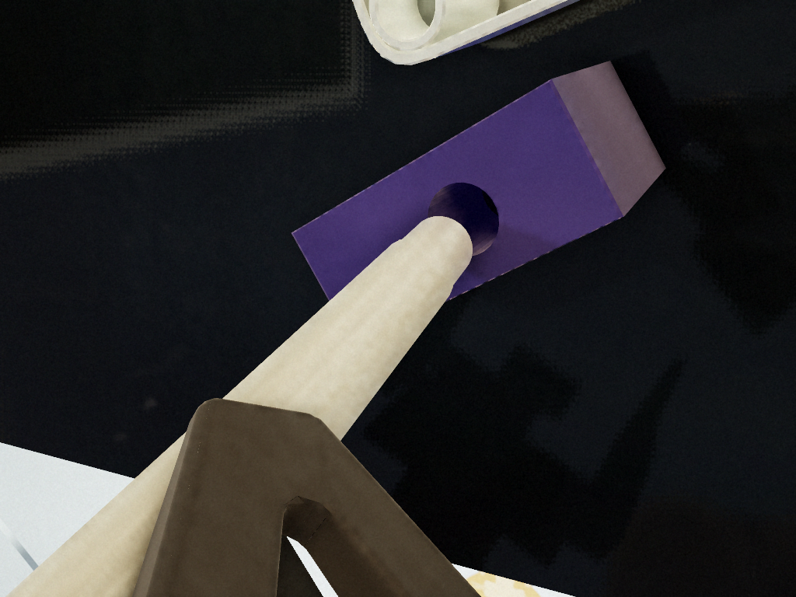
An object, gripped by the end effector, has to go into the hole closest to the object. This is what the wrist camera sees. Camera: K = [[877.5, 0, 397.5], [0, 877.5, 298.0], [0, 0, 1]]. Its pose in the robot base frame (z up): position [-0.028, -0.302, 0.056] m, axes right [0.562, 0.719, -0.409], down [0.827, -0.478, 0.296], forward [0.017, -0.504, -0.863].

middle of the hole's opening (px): (462, 220)
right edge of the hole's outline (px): (499, 223)
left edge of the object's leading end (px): (411, 243)
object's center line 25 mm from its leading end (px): (402, 289)
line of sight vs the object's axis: 24°
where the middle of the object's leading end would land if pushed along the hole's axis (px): (456, 236)
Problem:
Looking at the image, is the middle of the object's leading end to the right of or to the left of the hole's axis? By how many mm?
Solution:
left, 1.2 mm
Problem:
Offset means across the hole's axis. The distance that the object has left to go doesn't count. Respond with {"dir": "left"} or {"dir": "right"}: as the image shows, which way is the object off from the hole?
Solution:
{"dir": "left"}
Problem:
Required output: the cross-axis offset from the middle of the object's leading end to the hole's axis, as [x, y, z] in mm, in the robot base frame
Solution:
[-2.1, 3.1, 0.0]
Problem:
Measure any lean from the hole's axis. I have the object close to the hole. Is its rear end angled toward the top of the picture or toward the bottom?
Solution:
Bottom
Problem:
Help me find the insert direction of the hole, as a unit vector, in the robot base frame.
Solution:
[0.00, 0.00, -1.00]
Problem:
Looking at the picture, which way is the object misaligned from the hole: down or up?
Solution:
Down
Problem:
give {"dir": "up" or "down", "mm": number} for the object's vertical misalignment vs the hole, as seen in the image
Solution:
{"dir": "down", "mm": 3.6}
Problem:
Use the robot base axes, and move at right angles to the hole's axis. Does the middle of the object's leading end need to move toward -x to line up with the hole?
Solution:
yes
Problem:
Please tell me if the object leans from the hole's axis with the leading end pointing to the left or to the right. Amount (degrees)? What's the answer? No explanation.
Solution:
left, 5°
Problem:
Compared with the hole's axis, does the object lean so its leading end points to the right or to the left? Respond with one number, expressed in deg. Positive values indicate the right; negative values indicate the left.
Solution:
-5
